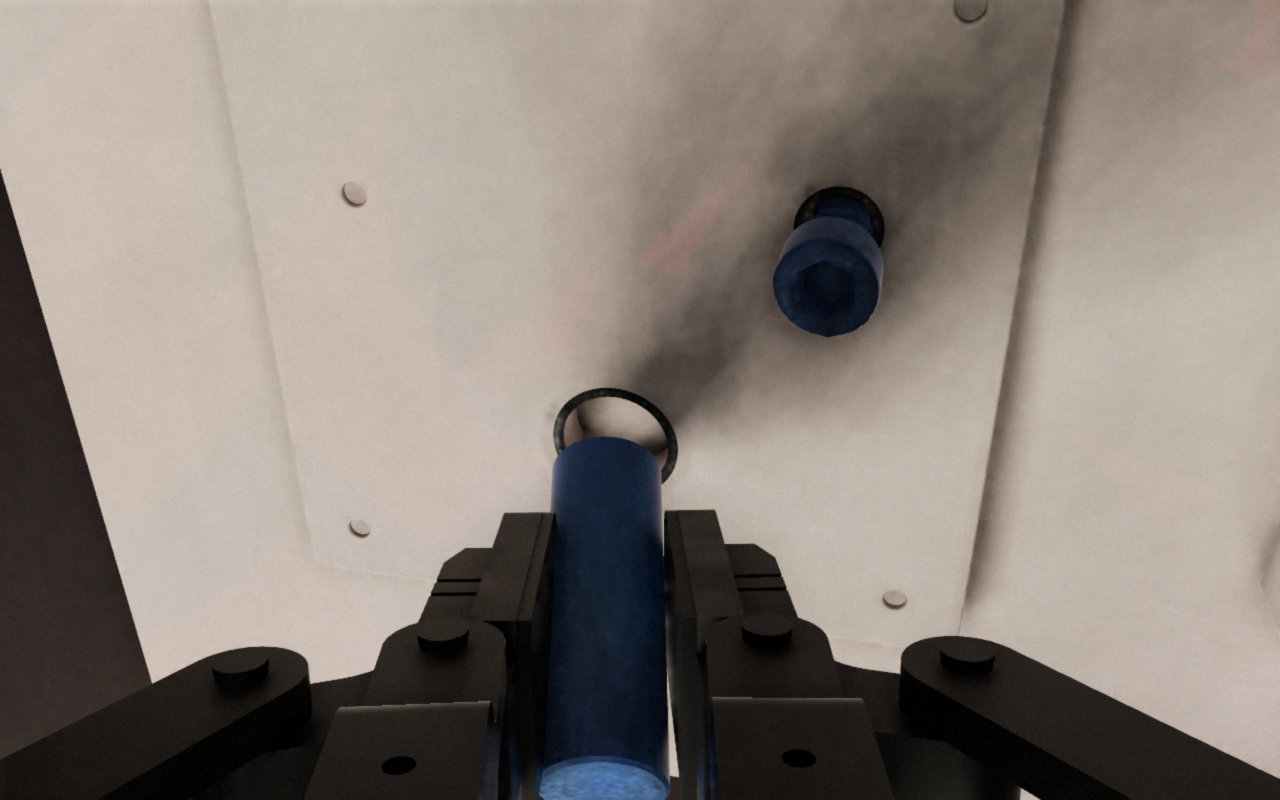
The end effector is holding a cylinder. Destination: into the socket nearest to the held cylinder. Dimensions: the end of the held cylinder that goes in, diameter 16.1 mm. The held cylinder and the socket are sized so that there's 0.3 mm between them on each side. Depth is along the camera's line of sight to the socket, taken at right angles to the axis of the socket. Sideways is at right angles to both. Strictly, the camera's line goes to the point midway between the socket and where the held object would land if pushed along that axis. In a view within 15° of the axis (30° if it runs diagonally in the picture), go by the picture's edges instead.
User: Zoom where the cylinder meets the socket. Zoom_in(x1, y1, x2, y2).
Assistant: zoom_in(220, 120, 900, 800)
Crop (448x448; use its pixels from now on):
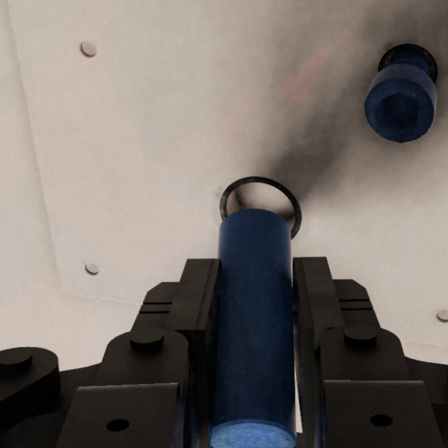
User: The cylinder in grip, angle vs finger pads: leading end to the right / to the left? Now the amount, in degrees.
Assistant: 1° right
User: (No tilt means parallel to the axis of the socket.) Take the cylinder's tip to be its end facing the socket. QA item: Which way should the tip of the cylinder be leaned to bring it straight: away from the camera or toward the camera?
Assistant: The tip should be leaned 11° away from the camera.
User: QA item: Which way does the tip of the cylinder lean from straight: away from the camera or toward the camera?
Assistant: The tip leans 11° toward the camera.
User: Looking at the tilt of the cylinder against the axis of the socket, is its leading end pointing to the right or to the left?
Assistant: left
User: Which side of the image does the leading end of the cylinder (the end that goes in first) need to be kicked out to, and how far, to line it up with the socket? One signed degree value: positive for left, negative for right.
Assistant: -17°
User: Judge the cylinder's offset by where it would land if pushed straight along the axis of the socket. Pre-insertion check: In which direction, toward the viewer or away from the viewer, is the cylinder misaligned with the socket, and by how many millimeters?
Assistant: Toward the viewer, 1.9 mm
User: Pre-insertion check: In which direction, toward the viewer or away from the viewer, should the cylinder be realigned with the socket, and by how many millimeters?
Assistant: Away from the viewer, 1.9 mm
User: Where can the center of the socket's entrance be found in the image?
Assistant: (260, 213)
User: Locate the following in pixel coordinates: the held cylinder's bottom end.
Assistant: (254, 230)
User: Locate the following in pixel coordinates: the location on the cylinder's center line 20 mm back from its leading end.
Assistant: (253, 305)
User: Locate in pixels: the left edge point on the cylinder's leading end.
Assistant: (219, 224)
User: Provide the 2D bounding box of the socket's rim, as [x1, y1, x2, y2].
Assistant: [225, 182, 295, 242]
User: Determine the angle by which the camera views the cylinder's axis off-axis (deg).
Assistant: 50
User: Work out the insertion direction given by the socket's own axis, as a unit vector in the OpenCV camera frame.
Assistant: [0.22, -0.49, 0.84]
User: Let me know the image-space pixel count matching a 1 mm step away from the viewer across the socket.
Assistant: 3.5
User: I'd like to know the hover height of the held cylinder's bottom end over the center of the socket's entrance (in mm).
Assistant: 9.8
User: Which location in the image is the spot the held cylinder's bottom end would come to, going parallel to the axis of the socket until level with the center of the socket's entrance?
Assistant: (264, 207)
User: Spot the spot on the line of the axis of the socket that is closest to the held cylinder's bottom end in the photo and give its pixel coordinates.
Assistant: (250, 236)
